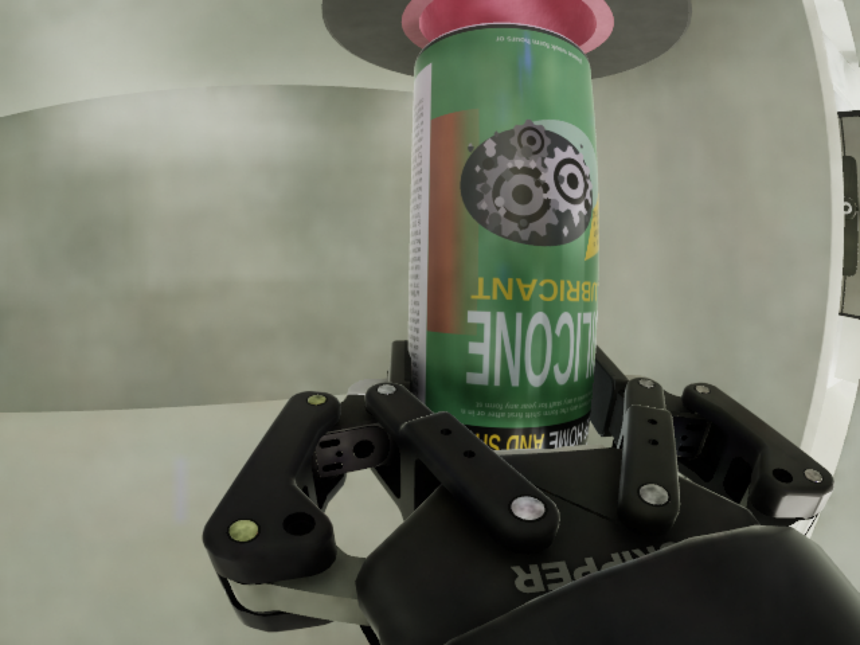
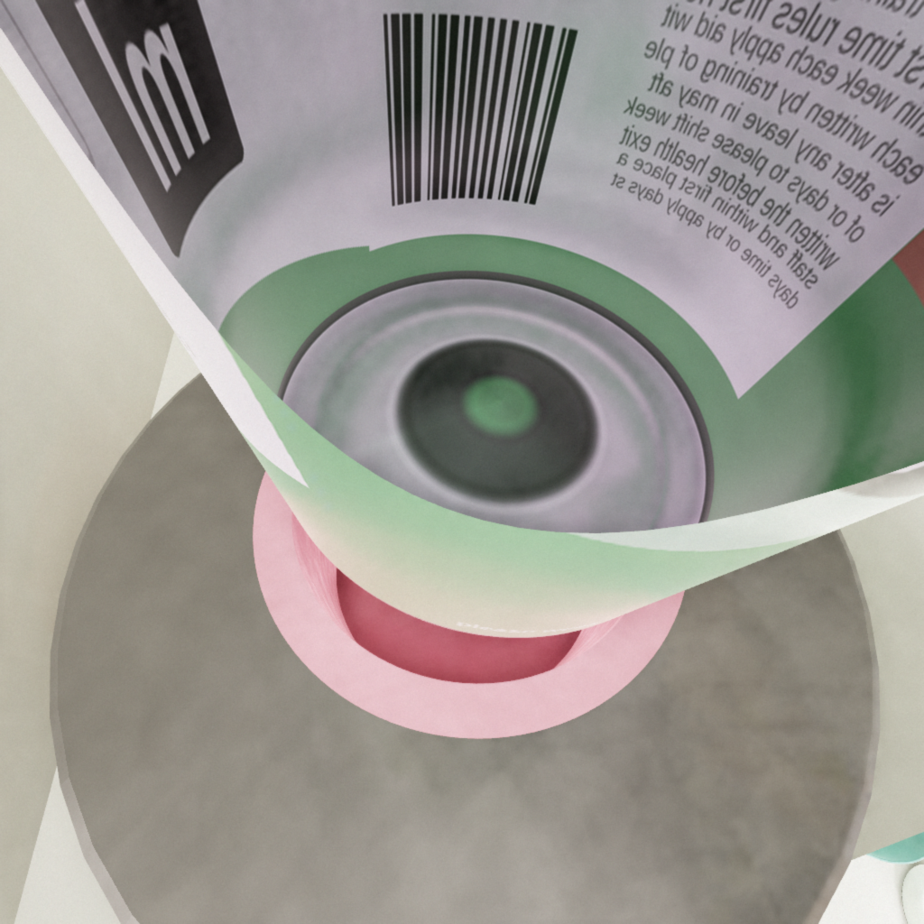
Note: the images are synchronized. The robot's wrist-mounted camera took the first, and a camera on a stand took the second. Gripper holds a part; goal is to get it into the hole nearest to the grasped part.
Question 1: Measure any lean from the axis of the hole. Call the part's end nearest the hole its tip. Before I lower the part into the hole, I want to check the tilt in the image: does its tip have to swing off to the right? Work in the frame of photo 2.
Yes
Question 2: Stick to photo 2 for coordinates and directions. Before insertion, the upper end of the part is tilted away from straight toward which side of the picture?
Right
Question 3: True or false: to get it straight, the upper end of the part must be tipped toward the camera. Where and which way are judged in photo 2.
False
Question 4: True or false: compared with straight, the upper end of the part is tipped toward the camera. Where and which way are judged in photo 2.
True
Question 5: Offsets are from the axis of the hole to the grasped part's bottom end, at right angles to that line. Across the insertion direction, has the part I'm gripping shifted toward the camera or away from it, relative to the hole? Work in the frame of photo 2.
It has shifted away from the camera.
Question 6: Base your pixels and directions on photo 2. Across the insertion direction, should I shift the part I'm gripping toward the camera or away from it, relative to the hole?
I should shift it toward the camera.
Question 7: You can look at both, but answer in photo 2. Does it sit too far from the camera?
Yes.
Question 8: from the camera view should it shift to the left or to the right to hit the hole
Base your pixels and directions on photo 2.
to the left
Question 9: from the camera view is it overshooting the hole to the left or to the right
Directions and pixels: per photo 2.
to the right
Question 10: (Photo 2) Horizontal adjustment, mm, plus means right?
-2.4 mm
